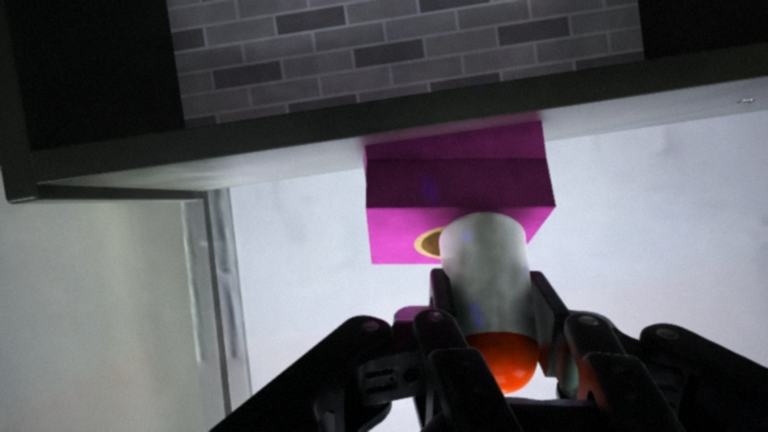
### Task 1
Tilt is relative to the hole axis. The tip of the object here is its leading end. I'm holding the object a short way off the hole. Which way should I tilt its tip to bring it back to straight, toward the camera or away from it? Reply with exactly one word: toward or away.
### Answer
toward
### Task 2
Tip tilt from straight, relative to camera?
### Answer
10.9° away from the camera.
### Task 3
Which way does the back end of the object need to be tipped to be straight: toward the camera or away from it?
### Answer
The back end needs to be tipped away from the camera.
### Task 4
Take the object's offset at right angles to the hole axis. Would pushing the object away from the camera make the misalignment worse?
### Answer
No
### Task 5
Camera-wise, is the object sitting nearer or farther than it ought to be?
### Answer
nearer
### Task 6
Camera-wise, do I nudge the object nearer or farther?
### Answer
farther
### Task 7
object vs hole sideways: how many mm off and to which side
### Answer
8.8 mm, right
